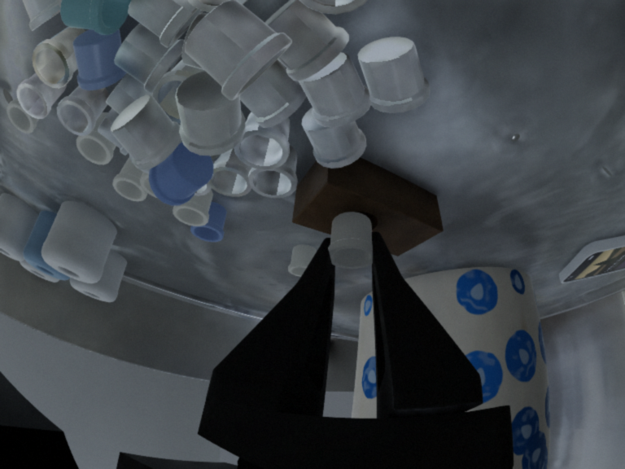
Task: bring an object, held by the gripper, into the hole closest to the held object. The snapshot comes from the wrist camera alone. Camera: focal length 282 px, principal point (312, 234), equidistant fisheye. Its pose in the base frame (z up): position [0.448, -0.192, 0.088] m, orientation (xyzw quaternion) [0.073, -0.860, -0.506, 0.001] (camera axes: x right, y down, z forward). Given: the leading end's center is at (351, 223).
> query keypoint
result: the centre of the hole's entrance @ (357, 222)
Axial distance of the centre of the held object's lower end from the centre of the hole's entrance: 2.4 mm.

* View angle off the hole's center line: 58.1°

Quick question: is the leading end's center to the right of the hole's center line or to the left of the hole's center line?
Left

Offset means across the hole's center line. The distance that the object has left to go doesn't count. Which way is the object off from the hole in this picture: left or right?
left
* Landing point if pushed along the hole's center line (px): (351, 218)

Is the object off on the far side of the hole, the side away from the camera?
No

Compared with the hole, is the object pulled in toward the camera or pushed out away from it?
Pulled in

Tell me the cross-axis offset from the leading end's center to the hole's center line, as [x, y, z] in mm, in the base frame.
[-3.4, 3.0, 0.0]
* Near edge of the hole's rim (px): (357, 211)
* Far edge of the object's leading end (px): (351, 233)

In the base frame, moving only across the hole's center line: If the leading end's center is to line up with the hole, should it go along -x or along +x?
-x
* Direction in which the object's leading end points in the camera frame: [0.08, -0.84, 0.54]
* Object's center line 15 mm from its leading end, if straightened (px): (351, 255)
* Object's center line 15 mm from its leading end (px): (351, 254)
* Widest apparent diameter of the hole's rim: 41 px
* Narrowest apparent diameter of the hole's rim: 22 px

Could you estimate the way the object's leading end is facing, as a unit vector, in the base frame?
[-0.01, 0.06, -1.00]
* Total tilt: 3.3°
